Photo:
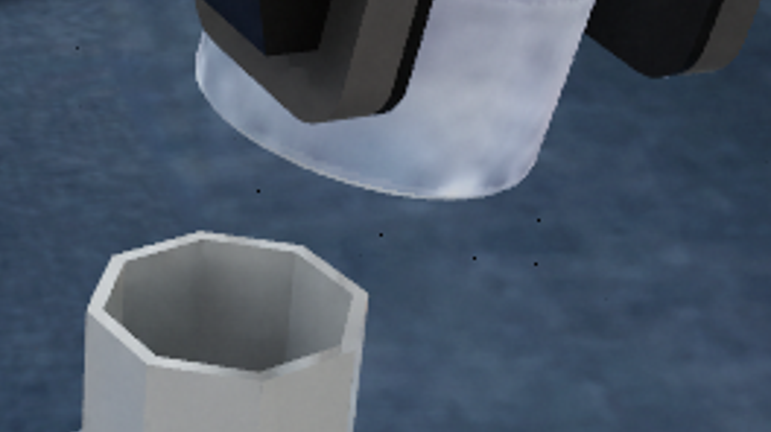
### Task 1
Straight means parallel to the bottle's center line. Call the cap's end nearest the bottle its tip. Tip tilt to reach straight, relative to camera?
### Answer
3° away from the camera.
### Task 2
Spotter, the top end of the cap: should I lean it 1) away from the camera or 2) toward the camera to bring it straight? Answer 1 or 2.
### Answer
2
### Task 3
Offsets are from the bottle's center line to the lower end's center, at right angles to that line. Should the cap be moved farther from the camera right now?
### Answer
No
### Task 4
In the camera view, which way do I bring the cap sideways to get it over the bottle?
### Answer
To the left
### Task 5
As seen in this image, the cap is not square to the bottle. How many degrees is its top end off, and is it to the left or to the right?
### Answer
11 degrees, to the right
